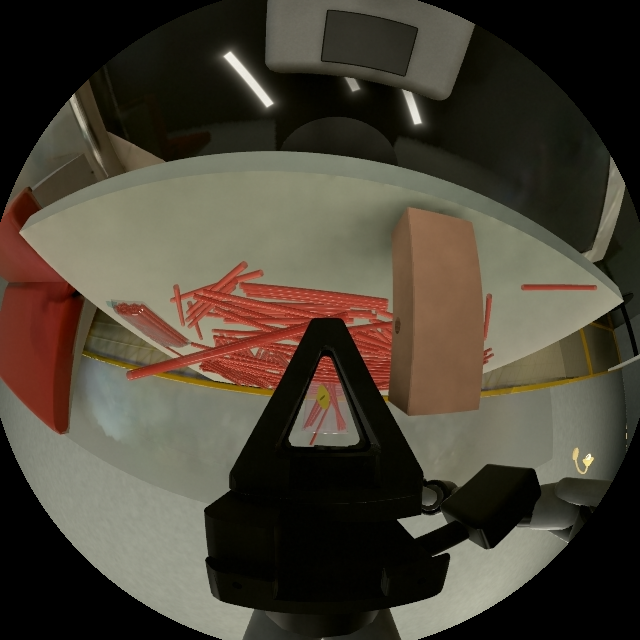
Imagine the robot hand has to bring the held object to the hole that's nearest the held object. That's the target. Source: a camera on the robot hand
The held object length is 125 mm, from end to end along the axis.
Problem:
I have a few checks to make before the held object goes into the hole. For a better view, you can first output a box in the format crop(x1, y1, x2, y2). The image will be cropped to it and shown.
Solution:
crop(270, 230, 440, 400)
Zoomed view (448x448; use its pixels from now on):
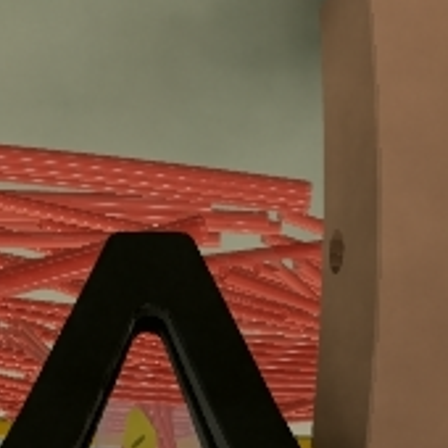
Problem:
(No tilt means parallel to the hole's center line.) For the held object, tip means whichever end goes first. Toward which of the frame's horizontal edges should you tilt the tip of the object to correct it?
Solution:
Toward the bottom edge
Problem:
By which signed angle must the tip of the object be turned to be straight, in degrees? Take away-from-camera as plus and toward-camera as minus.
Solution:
-9°
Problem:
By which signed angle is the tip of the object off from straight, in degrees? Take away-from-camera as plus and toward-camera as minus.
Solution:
+9°
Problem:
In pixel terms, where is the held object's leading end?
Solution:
(203, 228)
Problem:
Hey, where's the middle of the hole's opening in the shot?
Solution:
(336, 251)
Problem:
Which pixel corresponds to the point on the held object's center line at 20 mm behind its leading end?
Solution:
(98, 257)
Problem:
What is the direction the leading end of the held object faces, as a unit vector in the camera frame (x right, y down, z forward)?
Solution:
[0.96, -0.26, 0.13]
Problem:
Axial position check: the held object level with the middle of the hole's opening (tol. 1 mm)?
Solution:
No
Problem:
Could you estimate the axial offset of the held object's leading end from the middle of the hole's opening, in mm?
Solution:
25.5 mm
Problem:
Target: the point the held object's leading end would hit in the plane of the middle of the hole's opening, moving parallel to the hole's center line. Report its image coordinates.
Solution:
(334, 237)
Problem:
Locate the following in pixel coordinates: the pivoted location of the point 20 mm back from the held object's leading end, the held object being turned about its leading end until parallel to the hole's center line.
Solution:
(95, 221)
